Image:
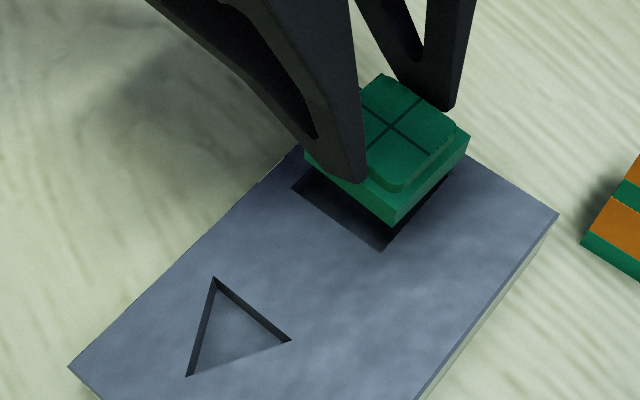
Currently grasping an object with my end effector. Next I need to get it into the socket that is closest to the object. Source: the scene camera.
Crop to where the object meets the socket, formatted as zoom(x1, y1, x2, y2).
zoom(230, 0, 540, 310)
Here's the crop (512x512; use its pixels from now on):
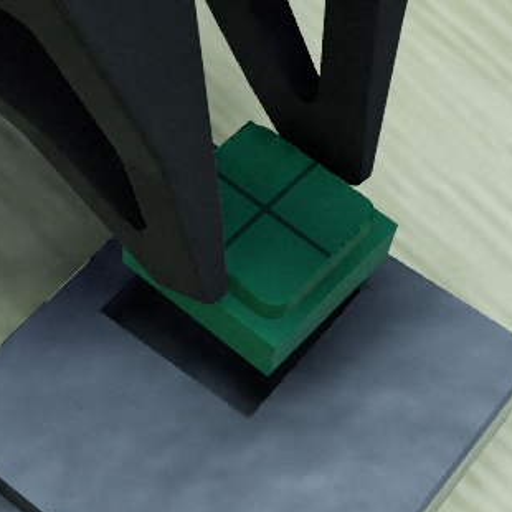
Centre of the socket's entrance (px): (231, 300)
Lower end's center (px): (255, 259)
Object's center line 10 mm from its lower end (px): (262, 224)
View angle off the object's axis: 34°
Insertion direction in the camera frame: [0.00, 0.51, 0.86]
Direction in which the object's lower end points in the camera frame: [-0.03, 0.50, 0.86]
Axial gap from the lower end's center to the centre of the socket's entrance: 9 mm
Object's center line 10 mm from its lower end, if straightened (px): (260, 224)
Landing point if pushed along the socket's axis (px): (251, 289)

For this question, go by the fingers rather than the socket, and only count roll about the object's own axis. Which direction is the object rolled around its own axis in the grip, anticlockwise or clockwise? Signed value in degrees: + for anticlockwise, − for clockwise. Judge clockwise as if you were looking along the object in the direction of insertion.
4

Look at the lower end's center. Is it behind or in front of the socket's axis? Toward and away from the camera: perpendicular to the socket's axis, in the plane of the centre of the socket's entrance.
Behind

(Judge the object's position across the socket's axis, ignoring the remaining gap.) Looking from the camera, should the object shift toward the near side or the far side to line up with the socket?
Near side

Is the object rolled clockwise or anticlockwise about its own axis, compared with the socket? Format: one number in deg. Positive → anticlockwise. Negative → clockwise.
-3

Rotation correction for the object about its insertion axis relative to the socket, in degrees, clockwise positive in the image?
-3

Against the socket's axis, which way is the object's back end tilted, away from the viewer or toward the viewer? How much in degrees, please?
0°

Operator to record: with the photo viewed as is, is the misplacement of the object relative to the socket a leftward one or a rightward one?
Rightward

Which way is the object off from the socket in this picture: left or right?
right

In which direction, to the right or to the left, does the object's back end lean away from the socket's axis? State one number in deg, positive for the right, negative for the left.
2

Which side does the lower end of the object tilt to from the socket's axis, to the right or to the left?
Left

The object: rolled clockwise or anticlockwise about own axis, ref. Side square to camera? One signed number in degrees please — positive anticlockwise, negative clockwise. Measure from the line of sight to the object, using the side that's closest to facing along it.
-31
